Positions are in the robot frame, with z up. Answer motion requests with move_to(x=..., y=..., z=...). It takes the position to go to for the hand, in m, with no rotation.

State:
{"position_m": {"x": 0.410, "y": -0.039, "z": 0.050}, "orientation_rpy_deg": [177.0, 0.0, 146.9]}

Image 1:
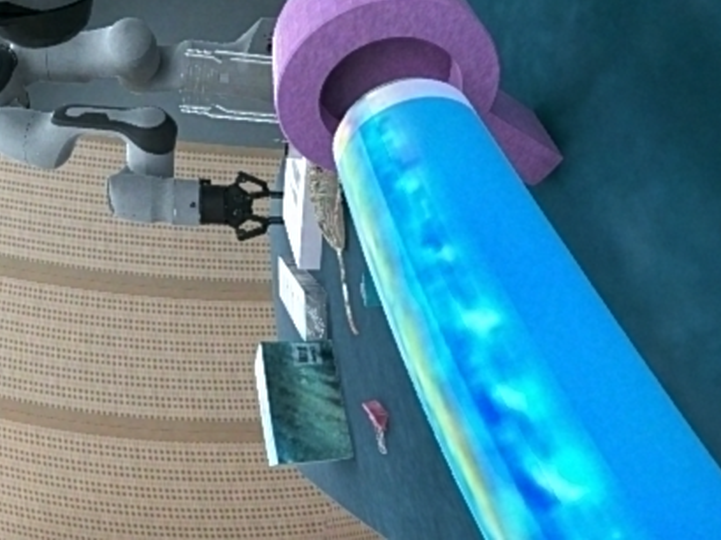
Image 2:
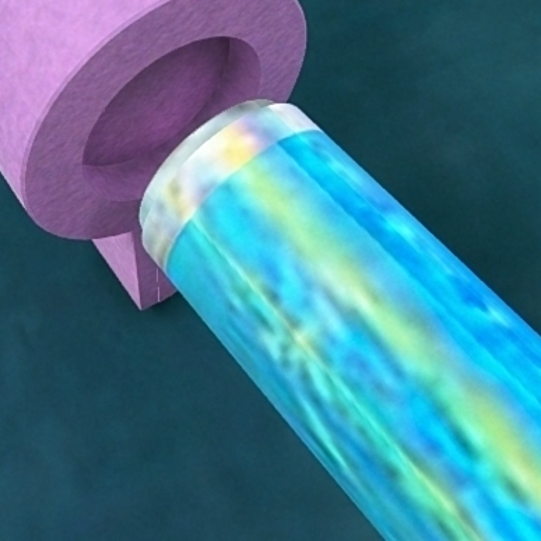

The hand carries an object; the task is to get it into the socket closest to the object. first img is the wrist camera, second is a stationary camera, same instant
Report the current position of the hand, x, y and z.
{"x": 0.410, "y": -0.039, "z": 0.050}

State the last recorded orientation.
[177.0, 0.0, 146.9]

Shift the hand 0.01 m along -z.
move_to(x=0.410, y=-0.039, z=0.040)
